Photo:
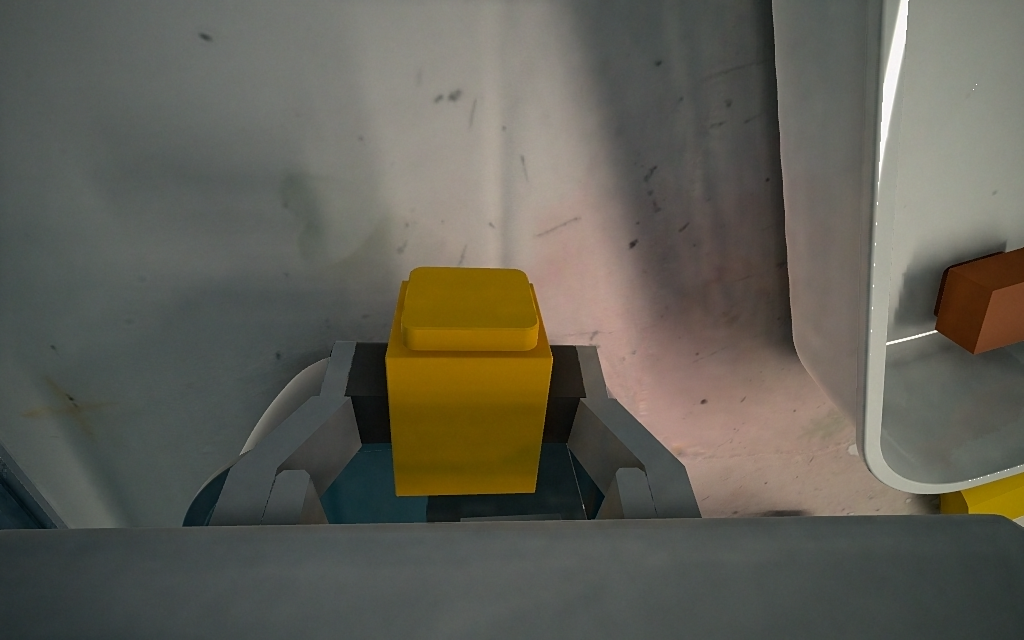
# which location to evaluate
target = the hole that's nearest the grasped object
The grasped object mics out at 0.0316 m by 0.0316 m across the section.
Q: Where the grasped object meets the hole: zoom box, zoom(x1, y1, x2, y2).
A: zoom(90, 50, 680, 640)
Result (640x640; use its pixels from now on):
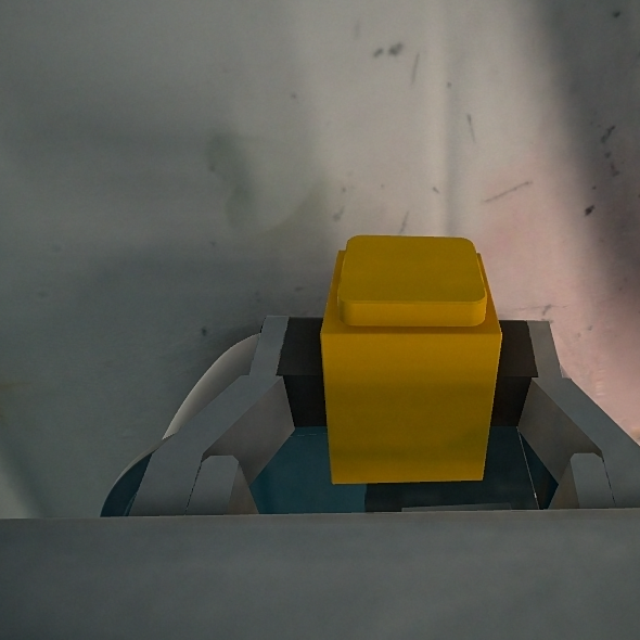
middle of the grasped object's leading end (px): (407,427)
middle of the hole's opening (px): (462,555)
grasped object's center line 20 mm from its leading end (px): (409,359)
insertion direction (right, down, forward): [-0.06, 0.85, 0.52]
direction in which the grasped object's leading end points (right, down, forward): [-0.07, 0.85, 0.52]
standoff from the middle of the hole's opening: 45.8 mm
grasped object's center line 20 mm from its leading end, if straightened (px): (408,359)
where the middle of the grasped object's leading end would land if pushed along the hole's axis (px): (405,546)

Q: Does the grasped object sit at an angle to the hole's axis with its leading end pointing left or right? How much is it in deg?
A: 1° left

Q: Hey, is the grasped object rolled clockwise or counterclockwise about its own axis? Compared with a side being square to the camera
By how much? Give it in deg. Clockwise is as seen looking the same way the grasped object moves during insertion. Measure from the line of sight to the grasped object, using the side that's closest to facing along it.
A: 2° counterclockwise

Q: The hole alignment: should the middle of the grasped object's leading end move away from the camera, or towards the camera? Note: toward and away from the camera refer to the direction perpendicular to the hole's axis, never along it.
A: towards

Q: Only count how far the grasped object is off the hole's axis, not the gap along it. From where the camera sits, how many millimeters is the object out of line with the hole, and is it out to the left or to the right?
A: 15.7 mm, to the left

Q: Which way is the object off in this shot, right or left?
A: It's off to the left.
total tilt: 1°
